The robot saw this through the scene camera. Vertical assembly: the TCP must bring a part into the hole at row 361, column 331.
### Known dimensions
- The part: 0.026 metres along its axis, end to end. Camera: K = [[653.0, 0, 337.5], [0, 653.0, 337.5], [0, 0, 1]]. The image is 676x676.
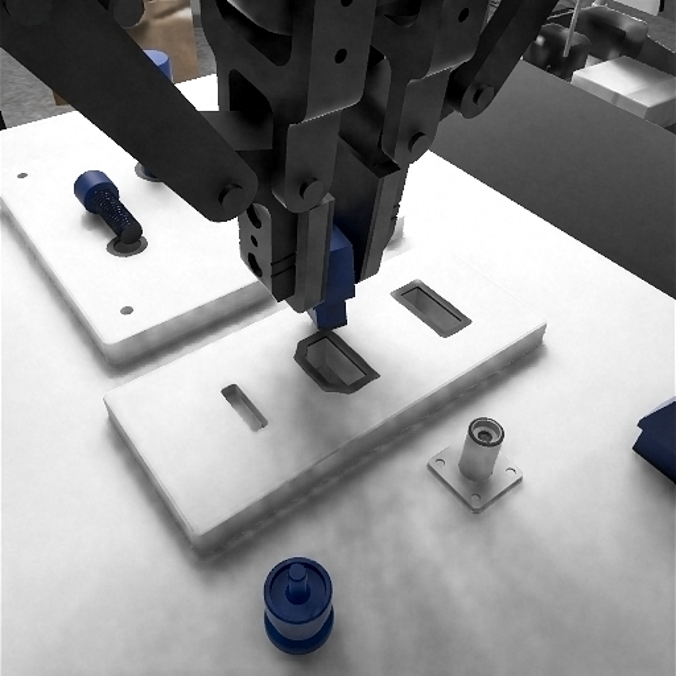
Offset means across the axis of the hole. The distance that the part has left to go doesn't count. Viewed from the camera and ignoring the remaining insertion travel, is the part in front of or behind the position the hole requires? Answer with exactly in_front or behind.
behind
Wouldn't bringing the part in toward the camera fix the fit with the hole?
Yes
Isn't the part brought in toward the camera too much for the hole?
No
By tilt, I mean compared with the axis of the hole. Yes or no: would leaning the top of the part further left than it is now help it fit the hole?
no
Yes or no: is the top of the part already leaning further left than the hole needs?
yes
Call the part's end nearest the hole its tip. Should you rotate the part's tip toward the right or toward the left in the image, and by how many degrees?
Toward the left, 5°
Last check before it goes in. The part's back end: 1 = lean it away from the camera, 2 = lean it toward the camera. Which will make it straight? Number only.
2
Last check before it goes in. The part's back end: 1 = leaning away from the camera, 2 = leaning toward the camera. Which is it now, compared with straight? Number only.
1
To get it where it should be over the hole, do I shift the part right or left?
right
